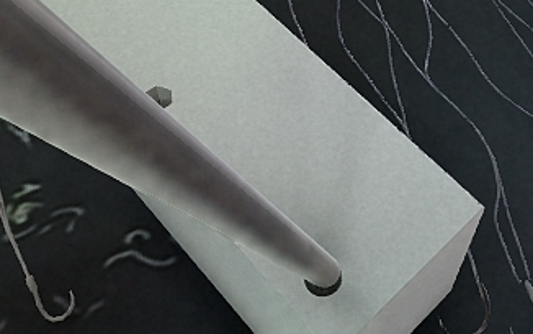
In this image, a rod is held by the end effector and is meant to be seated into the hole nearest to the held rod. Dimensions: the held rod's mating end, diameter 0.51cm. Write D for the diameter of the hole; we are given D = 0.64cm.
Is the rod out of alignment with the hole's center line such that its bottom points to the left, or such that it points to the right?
right
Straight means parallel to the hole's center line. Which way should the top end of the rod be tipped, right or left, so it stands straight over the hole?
It should be tipped right.
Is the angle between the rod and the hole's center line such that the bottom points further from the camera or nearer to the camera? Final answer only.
further
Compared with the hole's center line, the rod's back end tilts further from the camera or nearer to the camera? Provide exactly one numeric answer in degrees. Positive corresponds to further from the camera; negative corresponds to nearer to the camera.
-16
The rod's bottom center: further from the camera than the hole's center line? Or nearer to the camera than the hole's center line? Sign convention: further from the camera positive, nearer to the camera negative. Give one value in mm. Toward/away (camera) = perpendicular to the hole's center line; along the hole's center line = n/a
0.2
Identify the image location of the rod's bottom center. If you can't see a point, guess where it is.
(325, 271)
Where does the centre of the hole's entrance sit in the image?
(323, 277)
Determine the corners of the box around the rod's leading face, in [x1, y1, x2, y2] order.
[310, 255, 340, 287]
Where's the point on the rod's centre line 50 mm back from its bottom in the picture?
(258, 224)
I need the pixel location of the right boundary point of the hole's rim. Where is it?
(342, 278)
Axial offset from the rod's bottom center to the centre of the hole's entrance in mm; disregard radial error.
2.0 mm
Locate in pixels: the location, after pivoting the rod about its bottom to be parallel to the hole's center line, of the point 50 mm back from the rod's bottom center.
(335, 105)
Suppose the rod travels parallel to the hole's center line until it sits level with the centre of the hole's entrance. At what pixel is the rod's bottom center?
(325, 276)
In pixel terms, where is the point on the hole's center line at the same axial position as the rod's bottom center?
(323, 272)
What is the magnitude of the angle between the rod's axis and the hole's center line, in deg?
18°
